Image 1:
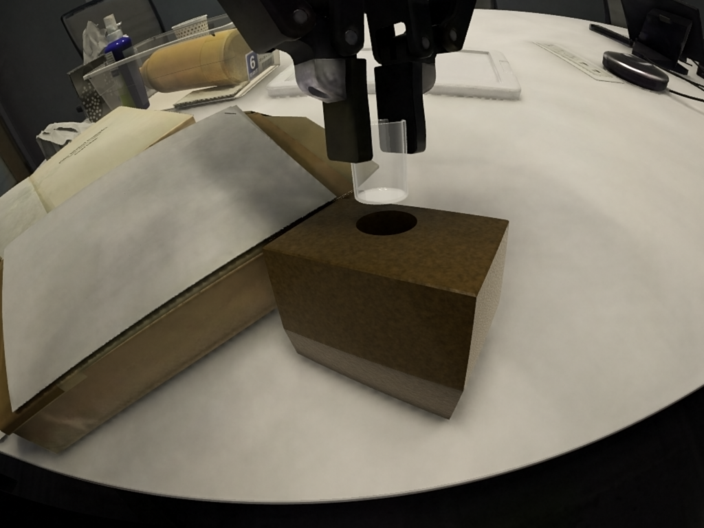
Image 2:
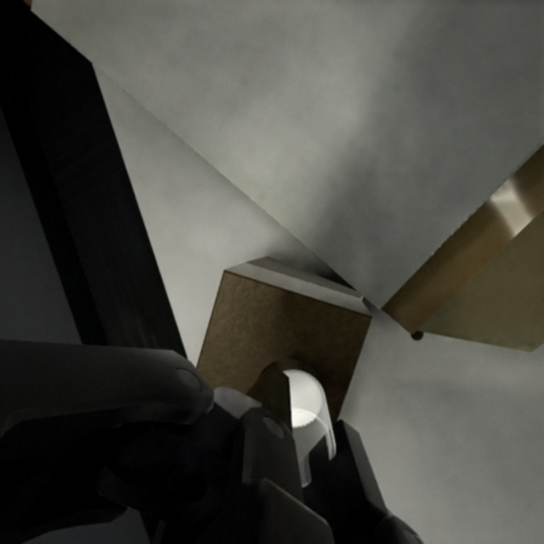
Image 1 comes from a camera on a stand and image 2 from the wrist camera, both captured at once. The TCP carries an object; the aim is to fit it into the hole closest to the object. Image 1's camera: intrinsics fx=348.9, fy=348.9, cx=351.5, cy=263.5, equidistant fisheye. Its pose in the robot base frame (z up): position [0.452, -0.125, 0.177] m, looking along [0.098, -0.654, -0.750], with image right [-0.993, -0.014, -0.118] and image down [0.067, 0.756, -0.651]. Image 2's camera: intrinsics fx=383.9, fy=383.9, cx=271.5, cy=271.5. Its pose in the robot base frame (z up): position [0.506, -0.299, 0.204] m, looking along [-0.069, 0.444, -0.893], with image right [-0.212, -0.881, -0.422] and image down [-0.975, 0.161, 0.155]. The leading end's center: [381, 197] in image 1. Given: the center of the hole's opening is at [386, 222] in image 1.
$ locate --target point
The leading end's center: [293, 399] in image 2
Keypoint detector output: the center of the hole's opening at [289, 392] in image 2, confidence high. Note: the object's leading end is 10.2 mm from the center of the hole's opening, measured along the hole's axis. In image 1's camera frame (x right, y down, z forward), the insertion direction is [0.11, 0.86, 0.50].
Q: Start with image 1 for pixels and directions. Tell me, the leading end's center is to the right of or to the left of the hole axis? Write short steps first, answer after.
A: Leading end at [381, 197], hole at [386, 222]
Gap along the axis ≈ 10.2 mm
Pushed straight in, it lands at [383, 219]
Its miss has a component of 3.0 px left
Scale that way ≈ 2.38 px/mm
Offset = 3.0 / 2.38 = 1.3 mm
So: Left
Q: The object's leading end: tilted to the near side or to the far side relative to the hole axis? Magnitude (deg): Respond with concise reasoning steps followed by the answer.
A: If it were straight, the object would be seen about 71° from end-on
It's seen about 74° from end-on
Its tail end leans 74 - 71 = 3° to the far side, so its leading end points to the near side
So: 3 deg to the near side
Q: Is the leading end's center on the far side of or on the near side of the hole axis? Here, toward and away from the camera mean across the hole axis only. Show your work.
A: Image 1: leading end at [381, 197], hole at [386, 222]
Image 2: leading end at [293, 399], hole at [289, 392]
Let g be the gap along the axis, d the offset away from image 1's camera, and s the offset to the right in image 1
s ≈ -1.3 mm
In image 1 it looks 10.4 mm out along the axis: 0.92 g + 0.4 d = 10.4
In image 2 it looks 2.0 mm across the axis (right is positive): 0.93 d + 0.36 s = 2.0
Solving: g = 10.2 mm, d = 2.7 mm
So: Far side
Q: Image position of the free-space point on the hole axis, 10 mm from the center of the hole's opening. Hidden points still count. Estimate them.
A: [384, 199]
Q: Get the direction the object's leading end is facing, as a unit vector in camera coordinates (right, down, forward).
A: [0.09, 0.89, 0.45]
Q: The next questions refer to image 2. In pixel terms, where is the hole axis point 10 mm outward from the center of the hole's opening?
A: [287, 403]
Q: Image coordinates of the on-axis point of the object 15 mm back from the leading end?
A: [293, 419]
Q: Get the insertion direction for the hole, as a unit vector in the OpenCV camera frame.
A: [0.11, -0.09, 0.99]
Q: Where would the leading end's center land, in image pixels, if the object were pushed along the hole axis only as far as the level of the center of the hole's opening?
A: [295, 387]
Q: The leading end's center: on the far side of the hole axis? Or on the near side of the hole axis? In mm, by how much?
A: 2.1 mm to the near side
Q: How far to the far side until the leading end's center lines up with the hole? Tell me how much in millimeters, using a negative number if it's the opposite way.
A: 2.1
